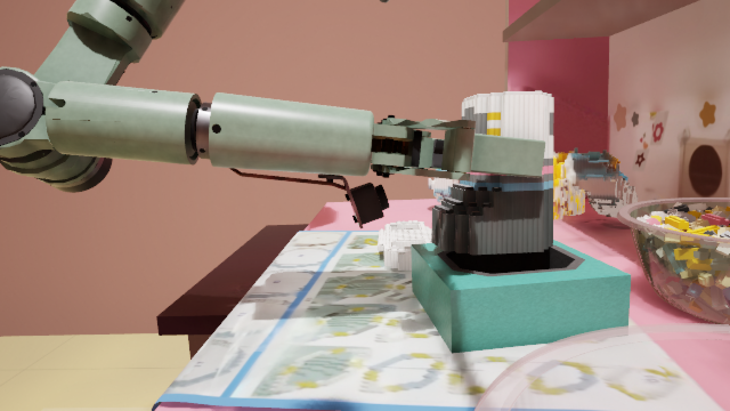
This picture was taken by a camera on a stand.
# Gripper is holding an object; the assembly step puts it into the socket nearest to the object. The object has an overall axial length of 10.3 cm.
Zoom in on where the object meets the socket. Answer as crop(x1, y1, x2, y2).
crop(370, 60, 650, 340)
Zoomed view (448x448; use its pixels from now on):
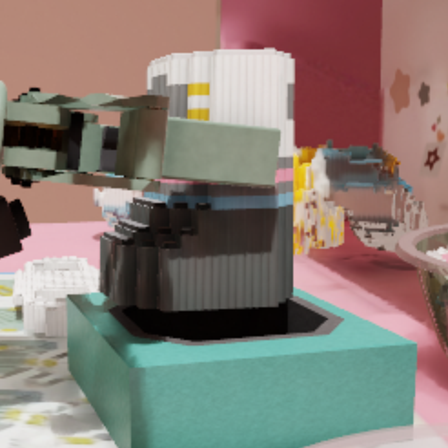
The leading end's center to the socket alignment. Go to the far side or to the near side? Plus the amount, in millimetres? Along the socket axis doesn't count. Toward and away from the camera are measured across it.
Unclear from this view: somewhere between 11 mm to the near side and 1 mm to the far side. A closer look or another angle would help.
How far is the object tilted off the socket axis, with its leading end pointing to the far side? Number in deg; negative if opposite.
-3
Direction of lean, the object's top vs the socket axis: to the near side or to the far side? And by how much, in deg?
3° to the far side
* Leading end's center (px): x=192, y=294
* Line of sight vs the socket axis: 74°
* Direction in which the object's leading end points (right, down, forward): [0.02, 0.99, 0.11]
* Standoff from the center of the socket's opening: 7 mm
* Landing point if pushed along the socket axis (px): x=192, y=310
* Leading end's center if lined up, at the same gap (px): x=221, y=297
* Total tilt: 3°
